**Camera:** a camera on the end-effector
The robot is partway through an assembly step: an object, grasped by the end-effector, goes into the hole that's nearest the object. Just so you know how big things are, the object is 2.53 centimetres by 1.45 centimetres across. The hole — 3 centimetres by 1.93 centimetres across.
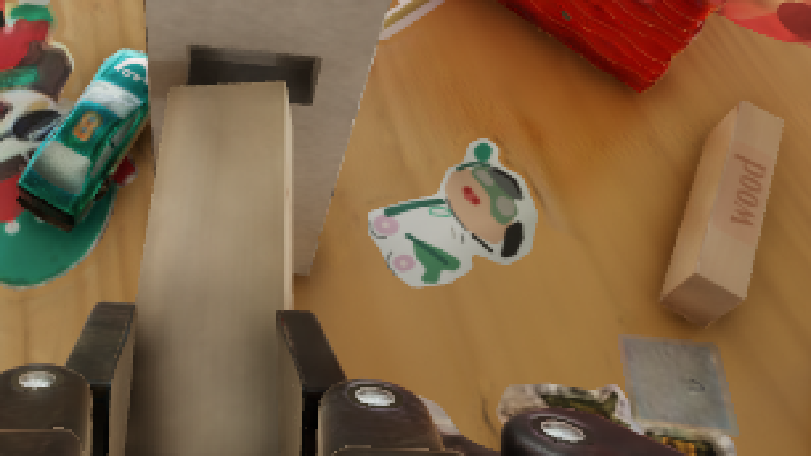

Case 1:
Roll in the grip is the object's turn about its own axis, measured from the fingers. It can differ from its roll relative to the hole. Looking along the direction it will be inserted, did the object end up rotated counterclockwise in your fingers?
Yes
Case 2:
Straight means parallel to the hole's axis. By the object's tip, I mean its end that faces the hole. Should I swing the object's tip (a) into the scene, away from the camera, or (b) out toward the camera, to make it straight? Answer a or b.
b
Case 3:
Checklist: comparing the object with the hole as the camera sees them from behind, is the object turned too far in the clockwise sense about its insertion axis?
No
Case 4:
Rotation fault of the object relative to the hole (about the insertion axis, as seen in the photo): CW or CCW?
CCW
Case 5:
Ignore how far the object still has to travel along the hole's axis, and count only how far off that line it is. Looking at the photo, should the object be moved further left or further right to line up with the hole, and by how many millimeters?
Further right, 3.7 mm
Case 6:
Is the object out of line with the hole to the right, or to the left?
left
